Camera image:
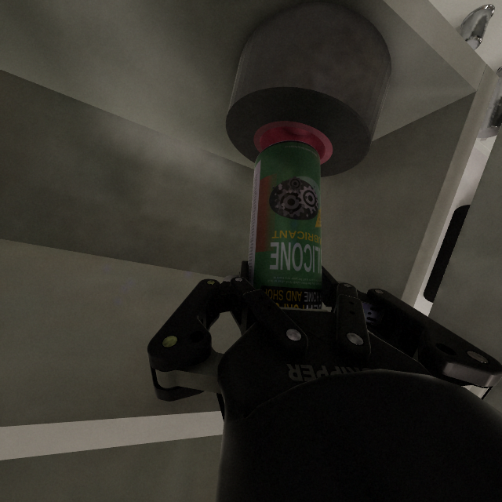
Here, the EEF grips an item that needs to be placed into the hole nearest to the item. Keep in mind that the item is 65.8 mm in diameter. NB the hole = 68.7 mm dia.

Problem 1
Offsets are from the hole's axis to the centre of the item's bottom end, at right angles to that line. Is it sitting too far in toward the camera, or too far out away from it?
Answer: Too far in toward the camera

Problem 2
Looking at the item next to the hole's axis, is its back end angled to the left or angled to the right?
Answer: Right

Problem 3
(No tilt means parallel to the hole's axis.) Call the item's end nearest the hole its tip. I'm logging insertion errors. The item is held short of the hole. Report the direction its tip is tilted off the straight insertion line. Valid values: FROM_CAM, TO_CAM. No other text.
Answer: FROM_CAM

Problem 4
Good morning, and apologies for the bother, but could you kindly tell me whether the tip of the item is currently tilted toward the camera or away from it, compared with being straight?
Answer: Away
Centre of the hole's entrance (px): (291, 149)
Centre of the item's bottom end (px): (286, 164)
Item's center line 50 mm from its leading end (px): (284, 209)
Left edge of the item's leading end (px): (255, 163)
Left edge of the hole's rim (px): (259, 142)
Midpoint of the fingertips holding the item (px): (279, 269)
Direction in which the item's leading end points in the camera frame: [0.06, -0.98, 0.18]
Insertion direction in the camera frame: [0.26, -0.96, -0.09]
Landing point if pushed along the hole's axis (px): (290, 147)
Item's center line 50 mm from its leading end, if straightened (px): (273, 211)
